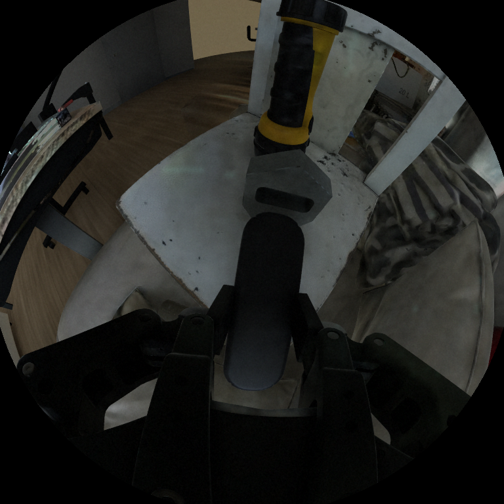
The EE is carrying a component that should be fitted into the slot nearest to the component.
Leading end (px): [276, 214]
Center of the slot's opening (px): [284, 200]
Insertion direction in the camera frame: [0.16, -0.92, 0.36]
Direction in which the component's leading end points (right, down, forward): [0.15, -0.98, 0.15]
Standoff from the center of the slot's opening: 13.8 mm
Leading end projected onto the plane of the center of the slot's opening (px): [278, 198]

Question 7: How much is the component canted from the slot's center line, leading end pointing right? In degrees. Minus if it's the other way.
0

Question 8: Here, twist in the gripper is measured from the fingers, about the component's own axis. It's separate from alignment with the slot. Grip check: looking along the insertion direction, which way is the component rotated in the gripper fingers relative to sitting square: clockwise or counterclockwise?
Clockwise

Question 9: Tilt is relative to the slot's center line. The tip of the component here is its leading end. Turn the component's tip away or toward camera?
away

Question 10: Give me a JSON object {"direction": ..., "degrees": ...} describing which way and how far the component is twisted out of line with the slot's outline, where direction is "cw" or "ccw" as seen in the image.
{"direction": "cw", "degrees": 3}

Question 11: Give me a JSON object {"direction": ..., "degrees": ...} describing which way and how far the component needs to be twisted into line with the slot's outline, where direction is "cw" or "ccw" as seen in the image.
{"direction": "ccw", "degrees": 3}

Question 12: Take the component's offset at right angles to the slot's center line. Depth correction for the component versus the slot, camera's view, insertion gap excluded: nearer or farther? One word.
farther

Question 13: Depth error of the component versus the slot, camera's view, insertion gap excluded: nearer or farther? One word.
nearer

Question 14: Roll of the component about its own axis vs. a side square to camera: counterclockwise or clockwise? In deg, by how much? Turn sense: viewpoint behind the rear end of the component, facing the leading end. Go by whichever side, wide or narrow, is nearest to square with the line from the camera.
Clockwise, 14°
